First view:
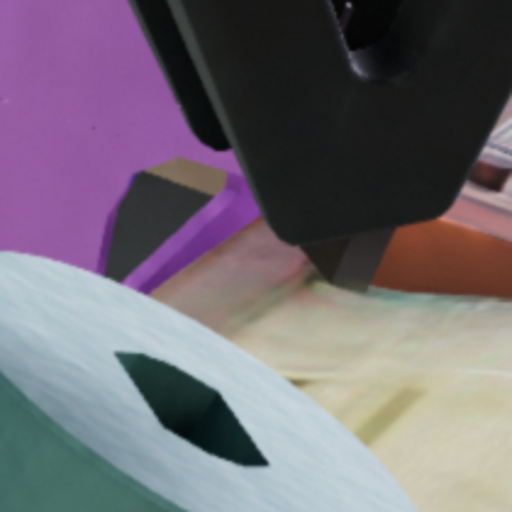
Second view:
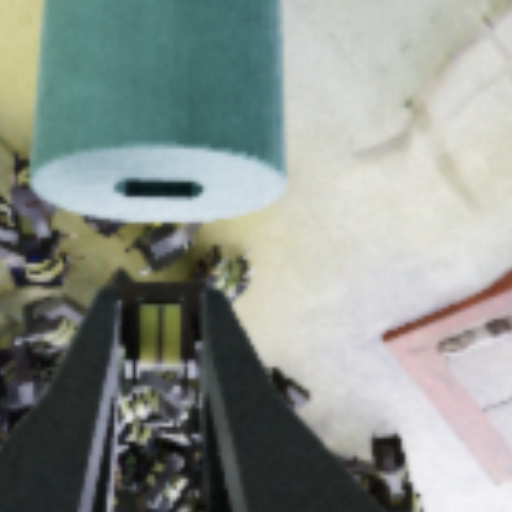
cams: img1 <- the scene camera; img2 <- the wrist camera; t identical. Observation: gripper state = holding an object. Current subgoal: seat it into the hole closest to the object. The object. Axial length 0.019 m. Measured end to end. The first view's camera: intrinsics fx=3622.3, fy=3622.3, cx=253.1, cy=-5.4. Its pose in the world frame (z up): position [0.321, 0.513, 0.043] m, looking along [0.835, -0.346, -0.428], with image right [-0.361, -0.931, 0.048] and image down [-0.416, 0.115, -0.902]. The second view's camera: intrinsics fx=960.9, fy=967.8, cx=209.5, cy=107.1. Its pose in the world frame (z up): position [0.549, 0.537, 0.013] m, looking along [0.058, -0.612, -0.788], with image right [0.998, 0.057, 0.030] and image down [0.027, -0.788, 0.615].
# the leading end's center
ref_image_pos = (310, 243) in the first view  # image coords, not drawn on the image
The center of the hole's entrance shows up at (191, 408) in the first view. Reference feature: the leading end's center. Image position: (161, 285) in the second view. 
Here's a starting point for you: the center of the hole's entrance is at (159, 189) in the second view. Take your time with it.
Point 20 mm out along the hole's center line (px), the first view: (319, 202)
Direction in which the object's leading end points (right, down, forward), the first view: [-0.39, 0.88, 0.26]
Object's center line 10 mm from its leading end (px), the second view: (160, 343)
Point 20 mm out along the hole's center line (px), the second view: (156, 304)
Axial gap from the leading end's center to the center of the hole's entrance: 16 mm
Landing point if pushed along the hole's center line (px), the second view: (163, 192)
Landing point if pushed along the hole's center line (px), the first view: (206, 410)
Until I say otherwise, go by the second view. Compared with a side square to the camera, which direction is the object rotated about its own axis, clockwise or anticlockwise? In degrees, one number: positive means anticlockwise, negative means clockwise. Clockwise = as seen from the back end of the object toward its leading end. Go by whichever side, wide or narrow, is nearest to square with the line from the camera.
0
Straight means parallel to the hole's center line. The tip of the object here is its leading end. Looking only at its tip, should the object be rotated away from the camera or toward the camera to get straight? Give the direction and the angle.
Toward the camera, 8°
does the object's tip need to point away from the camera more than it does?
no
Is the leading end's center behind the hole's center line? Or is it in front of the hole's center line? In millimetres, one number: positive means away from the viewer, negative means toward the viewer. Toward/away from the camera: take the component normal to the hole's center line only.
2
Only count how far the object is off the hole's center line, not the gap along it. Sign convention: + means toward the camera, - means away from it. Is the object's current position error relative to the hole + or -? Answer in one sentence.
The error is -.
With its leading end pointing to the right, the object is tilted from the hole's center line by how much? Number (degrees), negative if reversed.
0
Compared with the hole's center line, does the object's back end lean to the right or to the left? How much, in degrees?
0 degrees
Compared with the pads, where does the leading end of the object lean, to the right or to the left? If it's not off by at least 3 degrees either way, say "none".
none
